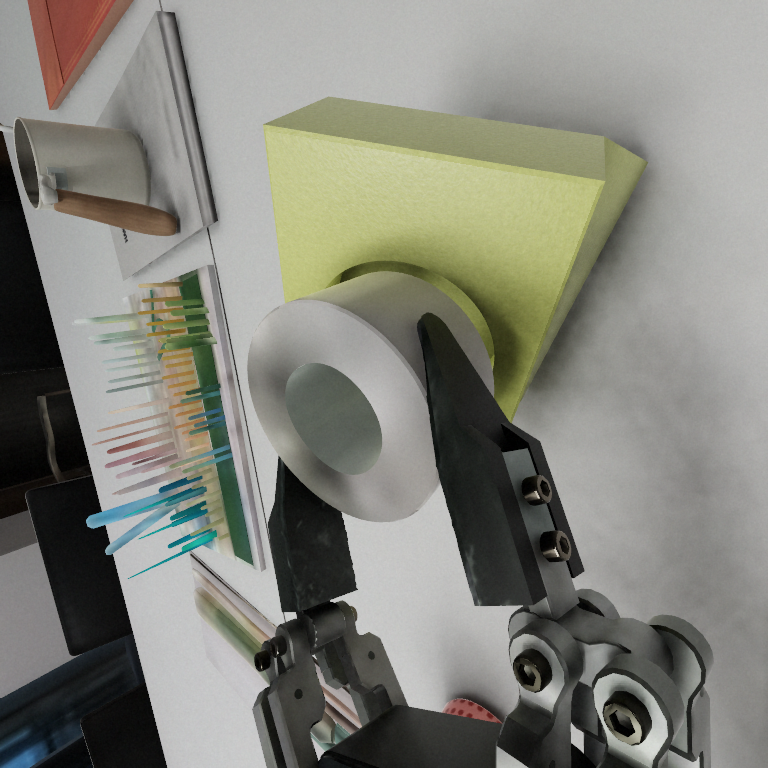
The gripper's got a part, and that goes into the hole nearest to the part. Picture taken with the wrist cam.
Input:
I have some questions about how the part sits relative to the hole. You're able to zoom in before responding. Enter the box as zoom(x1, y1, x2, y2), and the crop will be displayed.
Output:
zoom(210, 120, 620, 530)
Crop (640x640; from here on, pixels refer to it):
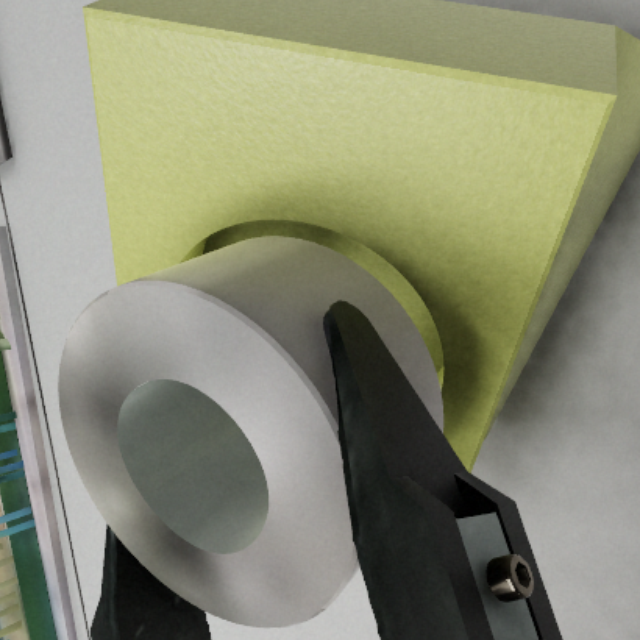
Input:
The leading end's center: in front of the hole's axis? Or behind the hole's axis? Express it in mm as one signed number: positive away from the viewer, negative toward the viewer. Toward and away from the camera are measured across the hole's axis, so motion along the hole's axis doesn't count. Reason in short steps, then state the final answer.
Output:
Leading end at (293, 394), hole at (295, 356)
Gap along the axis ≈ 15.4 mm
Pushed straight in, it lands at (316, 350)
Its miss has a component of 14.6 px toward the viewer
Scale that way ≈ 3.51 px/mm
Offset = 14.6 / 3.51 = 4.2 mm
Answer: -4.2
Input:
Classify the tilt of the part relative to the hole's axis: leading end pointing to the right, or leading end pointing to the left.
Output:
right
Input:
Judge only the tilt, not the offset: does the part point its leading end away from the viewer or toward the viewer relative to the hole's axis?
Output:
away
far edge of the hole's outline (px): (252, 440)
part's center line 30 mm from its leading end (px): (197, 462)
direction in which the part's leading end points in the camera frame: [0.56, -0.40, 0.73]
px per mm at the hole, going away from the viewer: 3.4
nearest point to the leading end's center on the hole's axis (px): (271, 399)
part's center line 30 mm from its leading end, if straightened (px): (236, 504)
